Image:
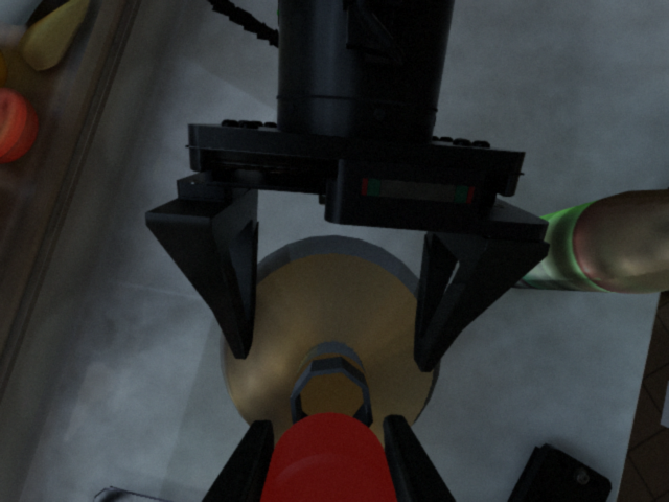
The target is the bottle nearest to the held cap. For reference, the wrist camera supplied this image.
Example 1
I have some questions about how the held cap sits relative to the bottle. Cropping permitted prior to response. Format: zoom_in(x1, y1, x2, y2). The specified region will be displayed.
zoom_in(200, 282, 420, 502)
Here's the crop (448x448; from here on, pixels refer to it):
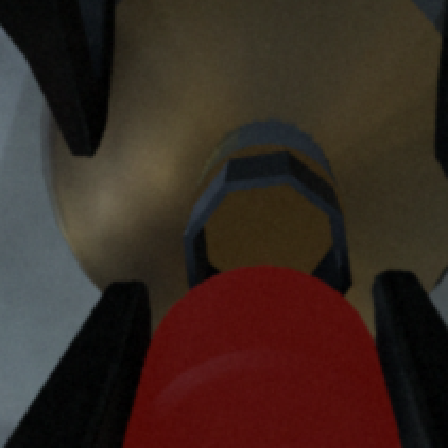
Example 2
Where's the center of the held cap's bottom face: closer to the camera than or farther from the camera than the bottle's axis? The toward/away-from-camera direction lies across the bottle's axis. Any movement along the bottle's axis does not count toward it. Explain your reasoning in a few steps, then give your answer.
Leading end at (262, 375), bottle at (267, 261)
Gap along the axis ≈ 10.8 mm
Pushed straight on, it lands at (262, 337)
Its miss has a component of 75.4 px farther from the camera
Scale that way ≈ 6.88 px/mm
Offset = 75.4 / 6.88 = 11.0 mm
Answer: farther
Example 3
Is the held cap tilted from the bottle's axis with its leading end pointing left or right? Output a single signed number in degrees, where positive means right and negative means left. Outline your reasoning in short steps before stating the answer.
Leading end at (262, 375)
10 mm back along its center line: (262, 428)
If it were straight, that would be at (261, 420)
The difference has a component of 0.3 px right
At about 8.23 px/mm, that's 0.3 / 8.23 = 0.0 mm
Its tail end leans asin(0.0 / 10) = 0° that way
Answer: 0
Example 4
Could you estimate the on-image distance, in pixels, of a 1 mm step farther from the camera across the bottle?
6.8
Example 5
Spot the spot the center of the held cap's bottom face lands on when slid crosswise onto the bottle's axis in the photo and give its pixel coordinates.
(268, 291)
